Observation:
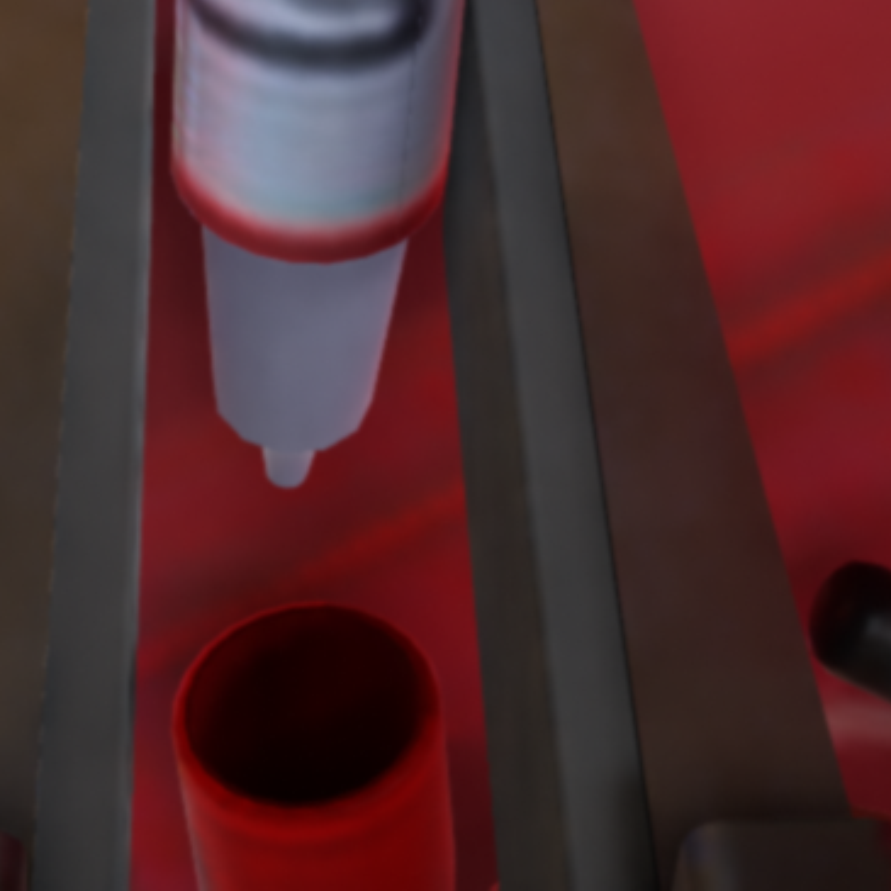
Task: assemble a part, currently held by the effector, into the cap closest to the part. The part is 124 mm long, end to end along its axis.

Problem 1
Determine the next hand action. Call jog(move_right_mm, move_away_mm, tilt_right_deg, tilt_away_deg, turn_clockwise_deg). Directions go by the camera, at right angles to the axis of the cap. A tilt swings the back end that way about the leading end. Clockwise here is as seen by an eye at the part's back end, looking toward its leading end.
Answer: jog(-0.4, -2.9, -8, 6, 0)
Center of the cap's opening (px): (306, 703)
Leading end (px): (286, 471)
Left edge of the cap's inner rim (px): (190, 720)
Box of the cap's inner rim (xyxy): [191, 612, 420, 801]
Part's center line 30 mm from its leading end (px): (320, 83)
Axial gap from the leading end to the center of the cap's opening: 16 mm
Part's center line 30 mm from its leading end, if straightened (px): (239, 52)
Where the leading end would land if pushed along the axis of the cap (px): (308, 663)
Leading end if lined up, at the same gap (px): (284, 510)
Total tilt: 9°
